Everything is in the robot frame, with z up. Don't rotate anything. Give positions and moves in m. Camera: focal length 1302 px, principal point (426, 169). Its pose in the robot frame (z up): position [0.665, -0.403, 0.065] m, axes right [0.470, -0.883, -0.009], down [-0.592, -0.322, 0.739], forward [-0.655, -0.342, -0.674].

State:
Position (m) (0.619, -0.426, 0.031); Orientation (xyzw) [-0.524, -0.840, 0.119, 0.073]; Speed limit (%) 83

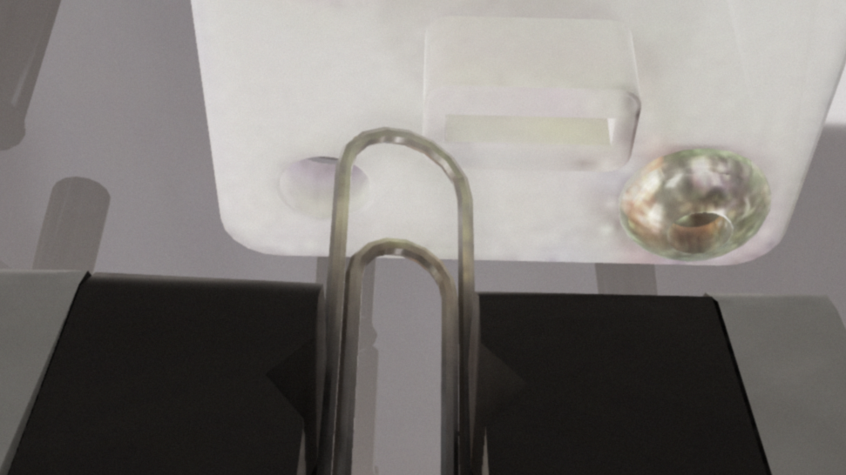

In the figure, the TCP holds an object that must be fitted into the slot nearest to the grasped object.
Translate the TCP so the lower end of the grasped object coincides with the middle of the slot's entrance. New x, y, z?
(0.619, -0.434, 0.027)
